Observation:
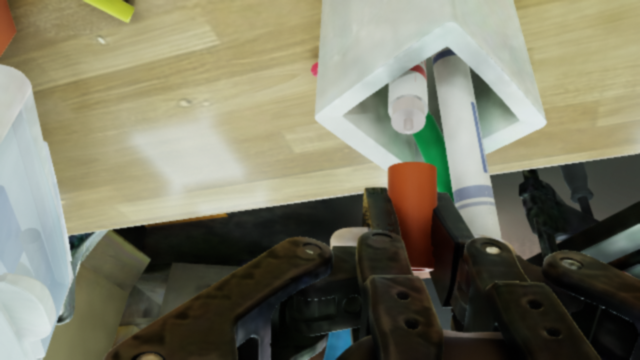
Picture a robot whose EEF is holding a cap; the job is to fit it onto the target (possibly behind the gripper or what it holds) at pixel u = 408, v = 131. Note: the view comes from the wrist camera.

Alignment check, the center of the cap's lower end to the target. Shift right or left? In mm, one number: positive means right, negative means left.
0
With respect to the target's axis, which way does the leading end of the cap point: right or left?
right
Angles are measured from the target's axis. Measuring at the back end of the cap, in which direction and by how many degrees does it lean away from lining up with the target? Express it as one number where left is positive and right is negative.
+3°
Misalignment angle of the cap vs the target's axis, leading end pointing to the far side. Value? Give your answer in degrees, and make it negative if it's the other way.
-21
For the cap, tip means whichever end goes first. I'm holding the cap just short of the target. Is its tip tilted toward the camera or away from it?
Toward the camera.
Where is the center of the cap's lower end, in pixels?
(411, 168)
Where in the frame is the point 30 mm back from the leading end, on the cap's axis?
(412, 260)
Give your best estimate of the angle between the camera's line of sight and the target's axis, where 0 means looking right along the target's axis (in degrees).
49°
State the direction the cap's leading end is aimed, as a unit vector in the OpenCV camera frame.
[0.04, -0.97, 0.26]
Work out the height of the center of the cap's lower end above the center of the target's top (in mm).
16 mm
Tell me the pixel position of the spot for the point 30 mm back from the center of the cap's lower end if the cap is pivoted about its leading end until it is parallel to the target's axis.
(417, 249)
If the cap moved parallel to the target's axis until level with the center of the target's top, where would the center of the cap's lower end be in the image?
(409, 132)
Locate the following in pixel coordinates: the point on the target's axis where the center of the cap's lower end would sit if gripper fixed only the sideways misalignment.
(411, 168)
